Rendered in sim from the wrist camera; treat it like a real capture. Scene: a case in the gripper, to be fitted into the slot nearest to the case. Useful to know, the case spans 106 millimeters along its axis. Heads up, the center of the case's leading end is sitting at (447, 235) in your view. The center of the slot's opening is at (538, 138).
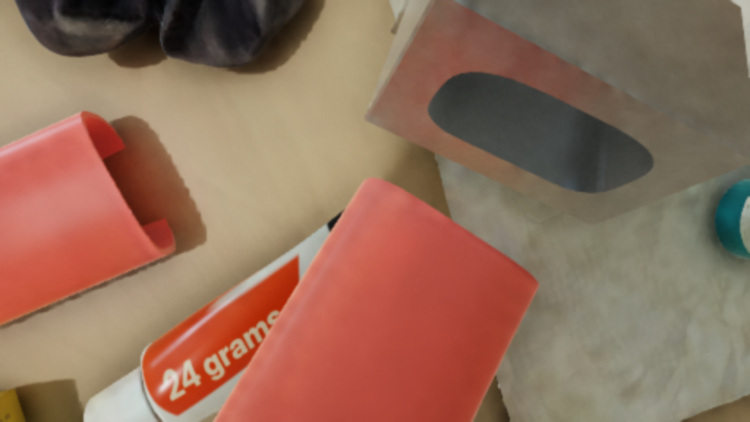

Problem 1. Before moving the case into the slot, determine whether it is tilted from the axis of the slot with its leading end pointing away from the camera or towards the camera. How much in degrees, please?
0 deg
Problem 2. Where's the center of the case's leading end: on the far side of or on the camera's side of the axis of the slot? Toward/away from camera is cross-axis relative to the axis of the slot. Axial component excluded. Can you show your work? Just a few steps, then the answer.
Leading end at (447, 235), slot at (538, 138)
Gap along the axis ≈ 17.3 mm
Pushed straight in, it lands at (463, 168)
Its miss has a component of 40.9 px away from the camera
Scale that way ≈ 2.86 px/mm
Offset = 40.9 / 2.86 = 14.3 mm
Final answer: Far side
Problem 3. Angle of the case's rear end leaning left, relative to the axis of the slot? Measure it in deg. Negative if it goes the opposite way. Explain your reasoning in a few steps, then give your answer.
Leading end at (447, 235)
30 mm back along its center line: (374, 366)
If it were straight, that would be at (412, 383)
The difference has a component of 40.7 px left
At about 5.47 px/mm, that's 40.7 / 5.47 = 7.4 mm
Its rear end leans asin(7.4 / 30) = 14° that way, so its leading end points right
Final answer: 14
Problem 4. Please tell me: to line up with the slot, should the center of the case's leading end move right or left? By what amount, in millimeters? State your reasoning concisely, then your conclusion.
Leading end at (447, 235), slot at (538, 138)
Gap along the axis ≈ 17.3 mm
Pushed straight in, it lands at (463, 168)
Its miss has a component of 67.5 px left
Scale that way ≈ 4.96 px/mm
Offset = 67.5 / 4.96 = 13.6 mm
Final answer: Right, 13.6 mm
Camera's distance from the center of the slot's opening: 8.8 cm
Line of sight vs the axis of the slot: 52 deg
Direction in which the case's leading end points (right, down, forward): [0.51, -0.79, 0.34]
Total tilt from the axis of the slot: 14 deg
